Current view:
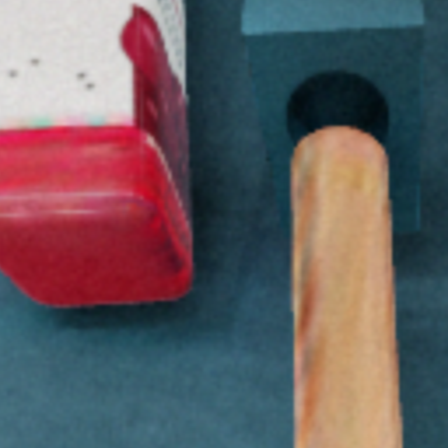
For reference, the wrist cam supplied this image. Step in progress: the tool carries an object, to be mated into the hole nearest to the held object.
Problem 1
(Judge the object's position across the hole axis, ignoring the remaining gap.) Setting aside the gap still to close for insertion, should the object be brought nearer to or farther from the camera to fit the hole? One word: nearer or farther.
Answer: nearer
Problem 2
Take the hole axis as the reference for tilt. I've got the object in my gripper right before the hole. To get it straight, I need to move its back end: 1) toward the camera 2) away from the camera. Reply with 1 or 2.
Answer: 1
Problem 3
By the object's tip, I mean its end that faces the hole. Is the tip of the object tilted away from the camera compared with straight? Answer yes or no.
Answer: no
